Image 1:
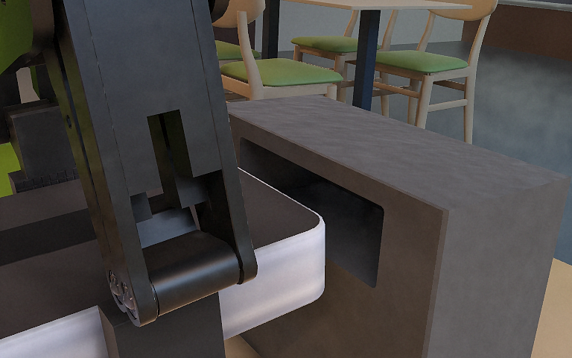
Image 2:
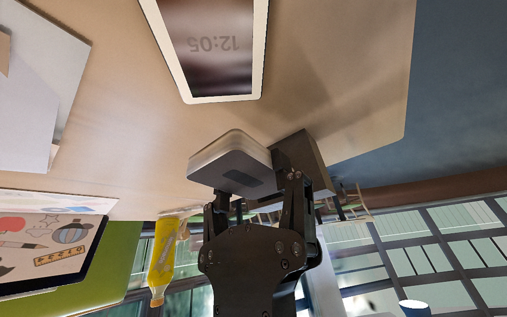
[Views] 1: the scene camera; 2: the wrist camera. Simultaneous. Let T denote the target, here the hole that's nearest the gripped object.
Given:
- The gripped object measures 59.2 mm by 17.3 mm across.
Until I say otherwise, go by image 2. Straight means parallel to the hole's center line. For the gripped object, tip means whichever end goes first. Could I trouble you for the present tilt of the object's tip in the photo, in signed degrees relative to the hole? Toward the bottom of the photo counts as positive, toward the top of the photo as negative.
+4°
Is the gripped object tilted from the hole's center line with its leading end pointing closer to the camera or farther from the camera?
closer
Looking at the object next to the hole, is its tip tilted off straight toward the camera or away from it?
Its tip is tilted off toward the camera.
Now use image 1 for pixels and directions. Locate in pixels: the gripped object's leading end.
(263, 210)
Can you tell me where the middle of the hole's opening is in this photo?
(298, 202)
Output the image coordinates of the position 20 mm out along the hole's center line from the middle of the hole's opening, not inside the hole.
(232, 217)
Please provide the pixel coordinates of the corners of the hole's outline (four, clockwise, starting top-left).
(240, 135), (384, 208), (375, 290), (238, 199)
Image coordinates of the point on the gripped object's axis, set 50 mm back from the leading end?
(61, 274)
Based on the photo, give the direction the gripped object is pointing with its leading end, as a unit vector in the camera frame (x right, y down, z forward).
[0.82, -0.24, 0.51]
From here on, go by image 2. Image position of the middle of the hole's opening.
(278, 188)
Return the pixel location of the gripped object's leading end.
(273, 186)
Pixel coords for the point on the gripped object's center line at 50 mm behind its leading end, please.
(242, 171)
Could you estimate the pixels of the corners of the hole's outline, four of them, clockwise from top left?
(255, 187), (300, 170), (306, 188), (258, 203)
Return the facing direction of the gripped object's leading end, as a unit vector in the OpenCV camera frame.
[0.62, 0.38, 0.68]
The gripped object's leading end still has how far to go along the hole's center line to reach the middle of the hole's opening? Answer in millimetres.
11 mm
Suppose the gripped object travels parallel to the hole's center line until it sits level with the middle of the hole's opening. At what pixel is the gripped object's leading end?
(278, 188)
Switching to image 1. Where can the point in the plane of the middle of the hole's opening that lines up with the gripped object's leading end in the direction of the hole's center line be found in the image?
(298, 202)
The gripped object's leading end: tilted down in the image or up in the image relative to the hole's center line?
up
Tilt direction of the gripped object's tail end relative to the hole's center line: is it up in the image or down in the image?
down
